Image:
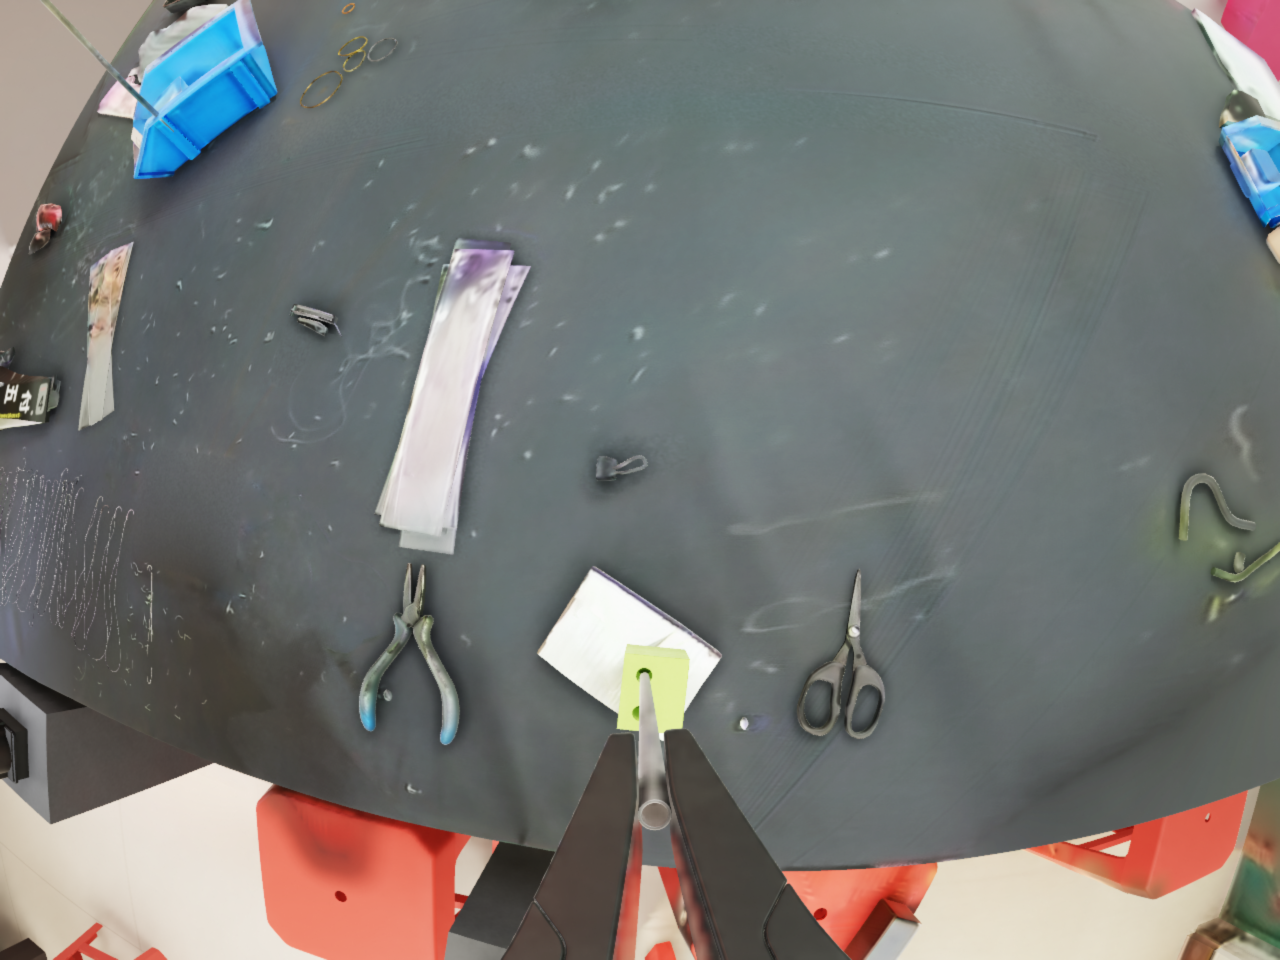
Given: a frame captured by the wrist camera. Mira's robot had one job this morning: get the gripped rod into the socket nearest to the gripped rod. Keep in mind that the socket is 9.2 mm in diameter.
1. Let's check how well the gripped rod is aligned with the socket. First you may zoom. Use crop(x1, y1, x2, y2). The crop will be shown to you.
crop(600, 620, 700, 720)
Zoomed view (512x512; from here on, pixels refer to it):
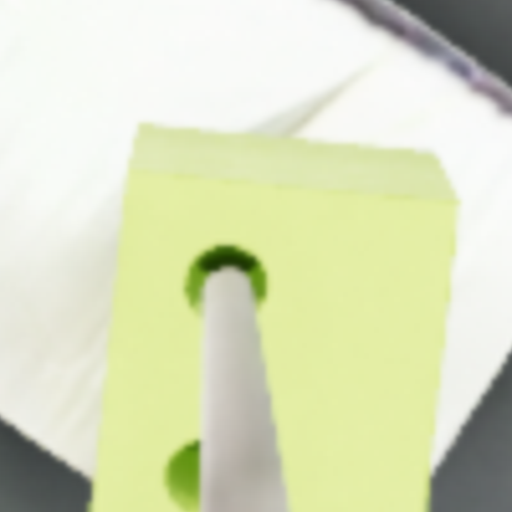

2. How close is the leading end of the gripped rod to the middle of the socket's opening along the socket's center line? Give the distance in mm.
Unclear from nearly end-on: roughly 20 to 56 mm. A look from the side would help.

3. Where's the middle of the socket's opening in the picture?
(226, 286)

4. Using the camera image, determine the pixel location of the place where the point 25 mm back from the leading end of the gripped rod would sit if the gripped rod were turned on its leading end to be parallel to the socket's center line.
(227, 337)

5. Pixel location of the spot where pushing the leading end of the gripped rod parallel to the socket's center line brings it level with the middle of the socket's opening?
(228, 251)

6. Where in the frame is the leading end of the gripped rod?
(227, 292)

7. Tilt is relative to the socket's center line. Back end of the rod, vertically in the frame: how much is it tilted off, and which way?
5°, up

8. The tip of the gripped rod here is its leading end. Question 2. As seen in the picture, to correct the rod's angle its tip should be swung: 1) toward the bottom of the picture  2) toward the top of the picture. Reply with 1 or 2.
2

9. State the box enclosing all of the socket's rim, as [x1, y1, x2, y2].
[184, 245, 267, 326]

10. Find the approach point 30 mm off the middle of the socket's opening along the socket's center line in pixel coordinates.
(225, 336)

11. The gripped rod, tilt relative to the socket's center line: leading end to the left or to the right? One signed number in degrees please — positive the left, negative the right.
0

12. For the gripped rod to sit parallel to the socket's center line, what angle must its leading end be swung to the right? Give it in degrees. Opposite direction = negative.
0

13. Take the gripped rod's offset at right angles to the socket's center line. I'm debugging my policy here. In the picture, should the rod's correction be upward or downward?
Downward

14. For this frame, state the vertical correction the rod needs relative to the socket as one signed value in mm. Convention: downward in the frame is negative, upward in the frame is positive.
-3.9 mm

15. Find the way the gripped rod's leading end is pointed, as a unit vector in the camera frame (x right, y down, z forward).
[0.00, 0.23, 0.97]

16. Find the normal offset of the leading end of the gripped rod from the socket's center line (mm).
3.9

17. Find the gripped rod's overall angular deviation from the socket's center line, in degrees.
5
